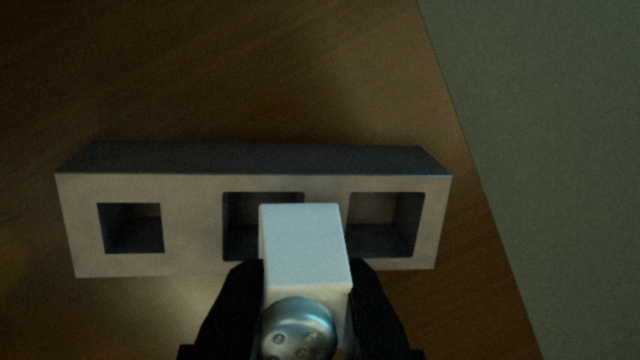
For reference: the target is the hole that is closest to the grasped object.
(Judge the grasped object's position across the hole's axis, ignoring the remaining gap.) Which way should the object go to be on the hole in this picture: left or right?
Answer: left

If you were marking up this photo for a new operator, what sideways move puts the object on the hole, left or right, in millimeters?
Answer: Left, 15 mm

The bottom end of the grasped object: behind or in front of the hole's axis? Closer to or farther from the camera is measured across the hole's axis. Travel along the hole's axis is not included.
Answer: Behind

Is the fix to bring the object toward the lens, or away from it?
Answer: Toward the lens, 6 mm.

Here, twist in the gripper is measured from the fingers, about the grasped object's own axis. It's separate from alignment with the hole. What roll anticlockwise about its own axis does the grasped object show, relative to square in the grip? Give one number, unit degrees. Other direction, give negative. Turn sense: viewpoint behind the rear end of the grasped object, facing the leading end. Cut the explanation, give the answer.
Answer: +1

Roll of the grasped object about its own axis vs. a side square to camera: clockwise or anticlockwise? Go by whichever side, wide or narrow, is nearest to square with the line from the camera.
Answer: Clockwise

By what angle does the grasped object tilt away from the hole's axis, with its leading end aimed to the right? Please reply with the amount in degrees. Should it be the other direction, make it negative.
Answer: +1

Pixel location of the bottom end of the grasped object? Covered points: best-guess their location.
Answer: (297, 236)

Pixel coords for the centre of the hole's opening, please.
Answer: (262, 227)

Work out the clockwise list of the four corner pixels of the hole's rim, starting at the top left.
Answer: (220, 191), (304, 191), (301, 259), (222, 261)

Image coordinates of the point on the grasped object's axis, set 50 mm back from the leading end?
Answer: (304, 312)

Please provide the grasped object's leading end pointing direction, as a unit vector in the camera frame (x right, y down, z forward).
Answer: [-0.10, -0.40, 0.91]

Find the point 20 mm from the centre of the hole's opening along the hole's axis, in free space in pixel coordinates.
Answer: (262, 252)

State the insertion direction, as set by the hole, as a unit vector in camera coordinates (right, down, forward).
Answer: [-0.13, -0.39, 0.91]

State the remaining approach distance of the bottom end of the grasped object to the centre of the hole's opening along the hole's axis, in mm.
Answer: 1 mm

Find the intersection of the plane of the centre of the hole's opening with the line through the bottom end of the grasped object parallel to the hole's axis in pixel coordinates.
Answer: (297, 235)
